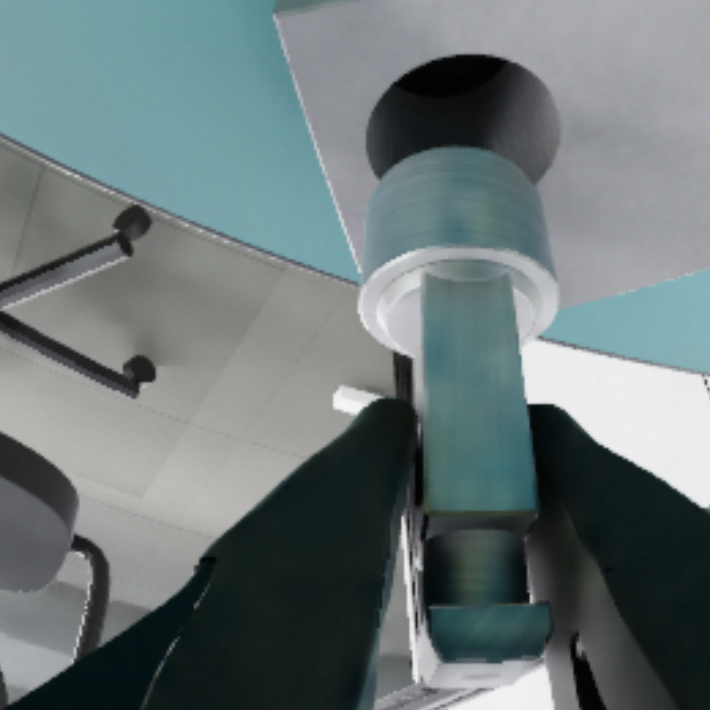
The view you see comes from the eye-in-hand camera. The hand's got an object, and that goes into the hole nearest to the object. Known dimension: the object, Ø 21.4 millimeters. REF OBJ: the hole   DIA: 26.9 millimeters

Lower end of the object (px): [453, 204]
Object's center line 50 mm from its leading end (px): [476, 611]
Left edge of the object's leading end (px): [371, 214]
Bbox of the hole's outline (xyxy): [365, 54, 561, 215]
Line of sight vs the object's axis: 45°
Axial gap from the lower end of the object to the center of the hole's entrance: 13.0 mm
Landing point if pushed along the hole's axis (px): [443, 145]
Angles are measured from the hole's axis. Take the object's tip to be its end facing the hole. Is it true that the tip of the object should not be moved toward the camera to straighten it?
Yes
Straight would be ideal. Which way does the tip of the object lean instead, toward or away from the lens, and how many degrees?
Toward the lens, 4°
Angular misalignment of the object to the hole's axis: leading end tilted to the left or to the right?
Right
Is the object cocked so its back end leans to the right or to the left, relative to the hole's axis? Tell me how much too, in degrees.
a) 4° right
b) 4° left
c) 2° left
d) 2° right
b
